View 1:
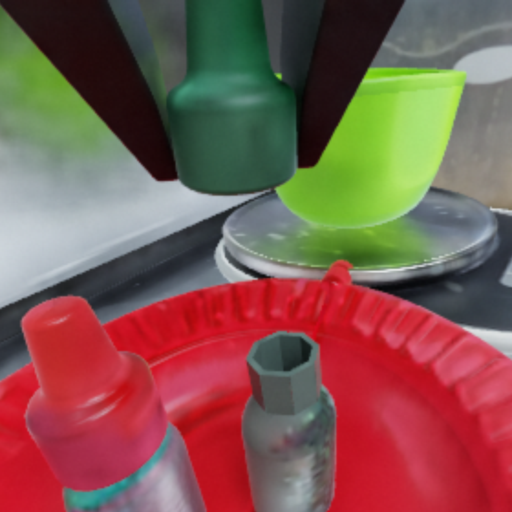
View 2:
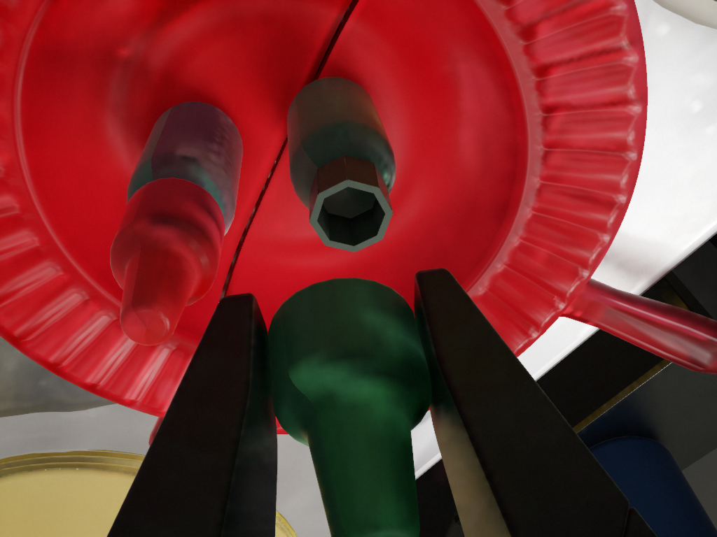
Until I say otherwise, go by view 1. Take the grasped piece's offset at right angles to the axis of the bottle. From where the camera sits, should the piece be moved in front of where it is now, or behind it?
in front

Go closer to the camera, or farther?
Closer.

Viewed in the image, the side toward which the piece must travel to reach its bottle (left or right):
Right

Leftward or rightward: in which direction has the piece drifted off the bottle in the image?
Leftward

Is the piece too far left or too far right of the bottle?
left

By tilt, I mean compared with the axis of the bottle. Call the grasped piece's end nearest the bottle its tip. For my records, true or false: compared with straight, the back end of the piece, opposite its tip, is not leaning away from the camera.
True

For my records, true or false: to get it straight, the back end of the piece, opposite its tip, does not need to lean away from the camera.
False
